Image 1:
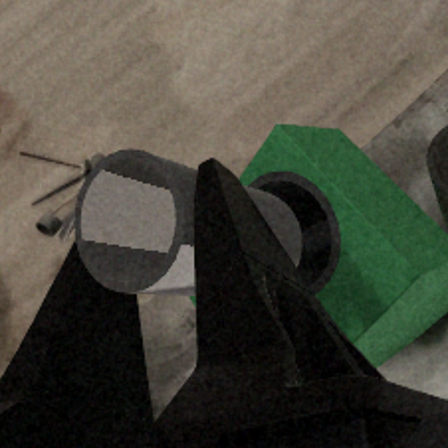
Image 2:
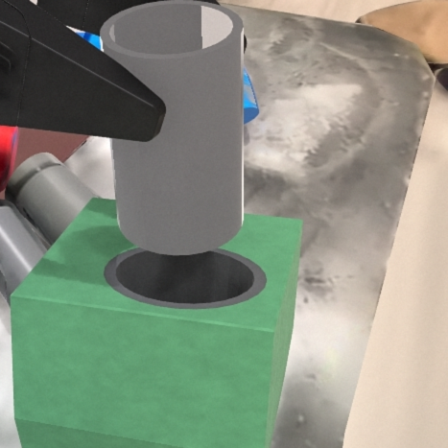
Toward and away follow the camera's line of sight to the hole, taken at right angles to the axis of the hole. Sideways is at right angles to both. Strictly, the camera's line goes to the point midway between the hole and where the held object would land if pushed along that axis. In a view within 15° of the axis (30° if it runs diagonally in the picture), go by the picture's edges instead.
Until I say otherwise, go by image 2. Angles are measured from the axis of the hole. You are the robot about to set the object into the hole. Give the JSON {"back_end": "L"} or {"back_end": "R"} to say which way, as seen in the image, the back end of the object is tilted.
{"back_end": "L"}
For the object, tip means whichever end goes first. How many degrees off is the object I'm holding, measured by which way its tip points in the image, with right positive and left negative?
3.9°
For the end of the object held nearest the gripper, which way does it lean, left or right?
left
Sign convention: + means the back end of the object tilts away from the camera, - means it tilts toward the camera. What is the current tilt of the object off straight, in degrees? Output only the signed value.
-15.0
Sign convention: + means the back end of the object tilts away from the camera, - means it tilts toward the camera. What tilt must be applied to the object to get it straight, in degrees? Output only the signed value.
+15.0
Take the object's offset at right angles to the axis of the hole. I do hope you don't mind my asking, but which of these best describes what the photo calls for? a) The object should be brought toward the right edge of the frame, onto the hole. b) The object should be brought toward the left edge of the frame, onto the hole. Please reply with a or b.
a
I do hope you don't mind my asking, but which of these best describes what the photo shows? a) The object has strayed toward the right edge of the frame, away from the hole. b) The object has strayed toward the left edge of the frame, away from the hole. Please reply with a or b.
b
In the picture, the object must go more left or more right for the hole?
More right
